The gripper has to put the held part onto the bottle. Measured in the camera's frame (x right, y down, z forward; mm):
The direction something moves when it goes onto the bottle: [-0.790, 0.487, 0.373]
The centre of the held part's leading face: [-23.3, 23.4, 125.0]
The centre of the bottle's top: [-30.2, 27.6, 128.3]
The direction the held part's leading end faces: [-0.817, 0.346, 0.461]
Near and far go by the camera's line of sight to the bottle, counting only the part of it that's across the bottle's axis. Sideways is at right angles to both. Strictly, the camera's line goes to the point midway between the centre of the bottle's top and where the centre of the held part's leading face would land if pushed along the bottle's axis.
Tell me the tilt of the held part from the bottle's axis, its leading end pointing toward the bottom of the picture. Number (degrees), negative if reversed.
-8
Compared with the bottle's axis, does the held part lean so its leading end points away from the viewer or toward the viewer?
Away
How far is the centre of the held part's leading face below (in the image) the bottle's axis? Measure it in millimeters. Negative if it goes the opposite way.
0
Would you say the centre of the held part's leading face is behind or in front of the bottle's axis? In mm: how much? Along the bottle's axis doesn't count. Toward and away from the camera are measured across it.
0 mm
